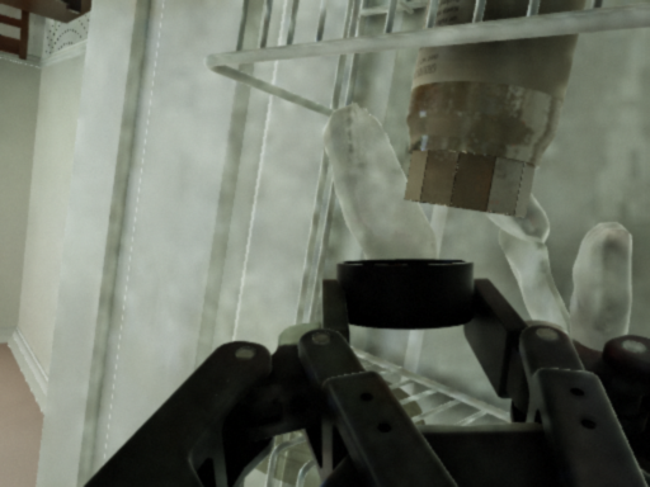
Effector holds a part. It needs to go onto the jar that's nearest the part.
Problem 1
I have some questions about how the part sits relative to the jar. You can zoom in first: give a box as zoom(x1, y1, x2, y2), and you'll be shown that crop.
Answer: zoom(280, 80, 630, 430)
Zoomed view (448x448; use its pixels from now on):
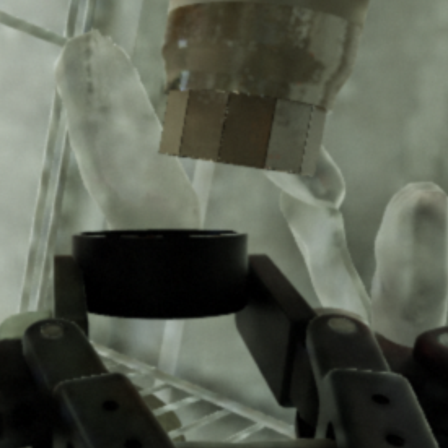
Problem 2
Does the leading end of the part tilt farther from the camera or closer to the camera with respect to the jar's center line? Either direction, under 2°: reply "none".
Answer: farther
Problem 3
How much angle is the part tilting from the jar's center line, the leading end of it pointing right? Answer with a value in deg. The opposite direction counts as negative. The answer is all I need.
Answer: -11
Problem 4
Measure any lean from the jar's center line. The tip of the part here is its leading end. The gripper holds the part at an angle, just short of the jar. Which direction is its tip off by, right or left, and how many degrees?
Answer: Left, 11 degrees
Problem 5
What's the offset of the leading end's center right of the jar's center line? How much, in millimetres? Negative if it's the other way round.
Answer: -16
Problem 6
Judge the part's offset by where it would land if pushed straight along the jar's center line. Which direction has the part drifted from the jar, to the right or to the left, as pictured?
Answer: It has drifted to the left.
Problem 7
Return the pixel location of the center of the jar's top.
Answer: (233, 164)
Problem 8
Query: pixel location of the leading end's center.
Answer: (157, 232)
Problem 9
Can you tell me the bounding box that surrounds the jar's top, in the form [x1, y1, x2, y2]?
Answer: [158, 153, 313, 177]
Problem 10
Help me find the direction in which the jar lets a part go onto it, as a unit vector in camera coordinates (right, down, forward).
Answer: [0.15, -0.98, -0.11]
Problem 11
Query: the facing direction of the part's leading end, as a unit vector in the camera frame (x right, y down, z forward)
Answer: [-0.02, -1.00, -0.01]
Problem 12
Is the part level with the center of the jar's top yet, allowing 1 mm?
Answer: no
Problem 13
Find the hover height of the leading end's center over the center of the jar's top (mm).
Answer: 20 mm
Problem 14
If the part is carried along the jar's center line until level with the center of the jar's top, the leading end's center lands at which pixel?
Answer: (171, 155)
